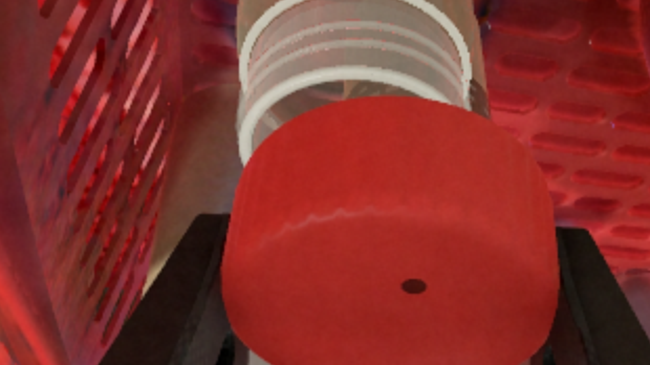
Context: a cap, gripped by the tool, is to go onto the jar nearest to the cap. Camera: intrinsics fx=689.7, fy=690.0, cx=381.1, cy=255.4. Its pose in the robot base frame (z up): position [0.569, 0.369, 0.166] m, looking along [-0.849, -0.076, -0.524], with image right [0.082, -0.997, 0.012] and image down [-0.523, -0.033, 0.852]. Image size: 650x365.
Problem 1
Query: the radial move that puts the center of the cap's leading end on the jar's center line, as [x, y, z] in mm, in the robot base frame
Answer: [-2.3, 5.2, 0.0]

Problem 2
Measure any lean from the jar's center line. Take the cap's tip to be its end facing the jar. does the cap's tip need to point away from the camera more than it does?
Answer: no

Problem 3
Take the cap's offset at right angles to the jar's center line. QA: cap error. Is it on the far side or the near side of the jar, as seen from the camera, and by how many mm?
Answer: Near side, 1.9 mm

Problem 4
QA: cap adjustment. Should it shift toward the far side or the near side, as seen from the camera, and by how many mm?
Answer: Far side, 1.9 mm

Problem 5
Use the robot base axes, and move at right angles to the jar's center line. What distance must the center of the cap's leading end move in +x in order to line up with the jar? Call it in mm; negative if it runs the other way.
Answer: -2.3

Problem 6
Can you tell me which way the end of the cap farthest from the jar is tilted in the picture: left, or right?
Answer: Left

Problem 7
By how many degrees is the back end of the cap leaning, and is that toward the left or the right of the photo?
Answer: 3.2°, toward the left.

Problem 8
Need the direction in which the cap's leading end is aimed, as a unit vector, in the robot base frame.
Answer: [-0.13, -0.07, -0.99]

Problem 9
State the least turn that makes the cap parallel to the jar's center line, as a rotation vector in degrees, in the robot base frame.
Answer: [4, -7, 0]
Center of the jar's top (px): (354, 157)
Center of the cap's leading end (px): (392, 220)
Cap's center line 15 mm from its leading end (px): (388, 310)
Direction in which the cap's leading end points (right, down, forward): [0.04, -0.78, 0.63]
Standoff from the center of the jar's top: 12.7 mm
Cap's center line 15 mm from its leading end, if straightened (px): (395, 318)
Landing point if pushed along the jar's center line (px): (390, 149)
